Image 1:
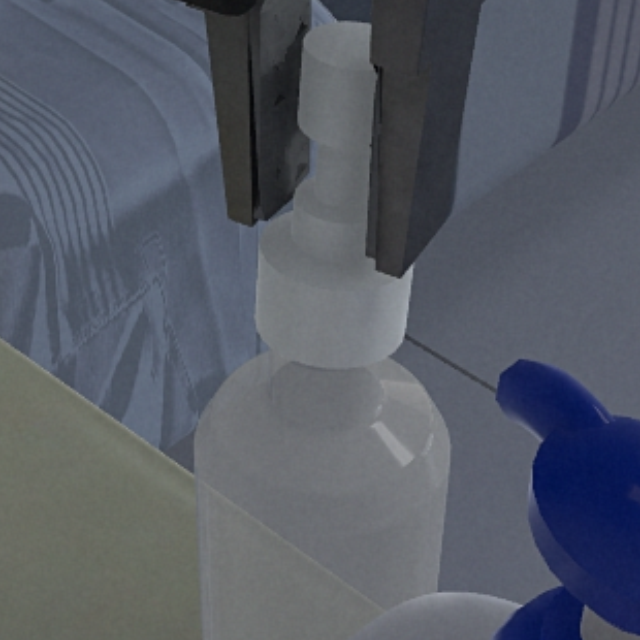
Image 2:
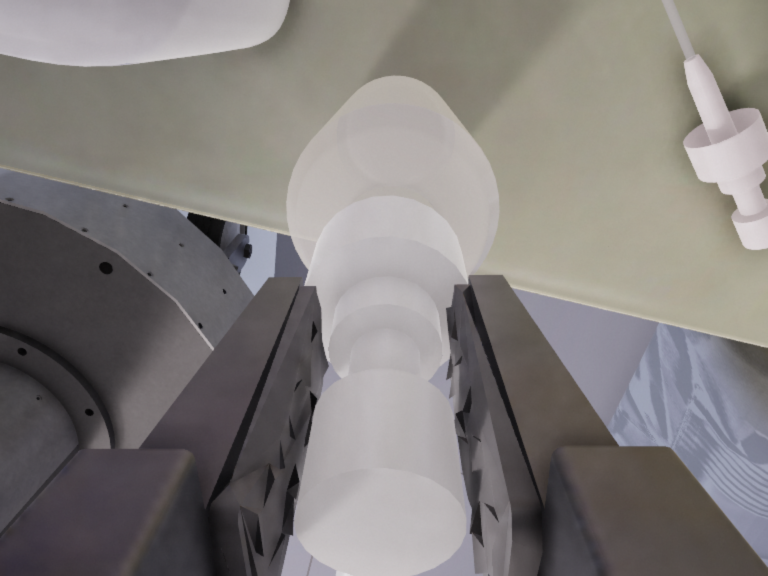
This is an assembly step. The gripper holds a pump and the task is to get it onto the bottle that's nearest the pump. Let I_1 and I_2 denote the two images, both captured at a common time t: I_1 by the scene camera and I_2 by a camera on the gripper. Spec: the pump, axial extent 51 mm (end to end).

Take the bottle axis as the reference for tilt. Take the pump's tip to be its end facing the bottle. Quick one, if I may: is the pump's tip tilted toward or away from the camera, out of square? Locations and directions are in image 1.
Toward
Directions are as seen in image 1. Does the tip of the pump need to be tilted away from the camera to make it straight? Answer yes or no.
yes
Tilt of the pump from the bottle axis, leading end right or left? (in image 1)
left
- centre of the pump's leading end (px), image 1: (329, 326)
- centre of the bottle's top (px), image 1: (324, 392)
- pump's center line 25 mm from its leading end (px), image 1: (345, 193)
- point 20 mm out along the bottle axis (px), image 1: (326, 302)
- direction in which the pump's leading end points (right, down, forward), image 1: [-0.12, 0.77, 0.63]
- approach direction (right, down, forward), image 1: [-0.05, 0.68, 0.73]
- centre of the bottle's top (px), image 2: (391, 233)
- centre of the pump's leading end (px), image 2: (388, 264)
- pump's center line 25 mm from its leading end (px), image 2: (383, 359)
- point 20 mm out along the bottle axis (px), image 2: (389, 272)
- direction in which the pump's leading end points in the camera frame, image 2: [0.03, -0.54, 0.84]
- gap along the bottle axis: 14.7 mm
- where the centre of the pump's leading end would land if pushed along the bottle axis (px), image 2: (389, 236)
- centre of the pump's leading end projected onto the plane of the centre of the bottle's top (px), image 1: (327, 390)
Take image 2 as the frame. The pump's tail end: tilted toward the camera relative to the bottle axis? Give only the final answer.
no
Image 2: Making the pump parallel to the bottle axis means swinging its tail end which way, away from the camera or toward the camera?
toward
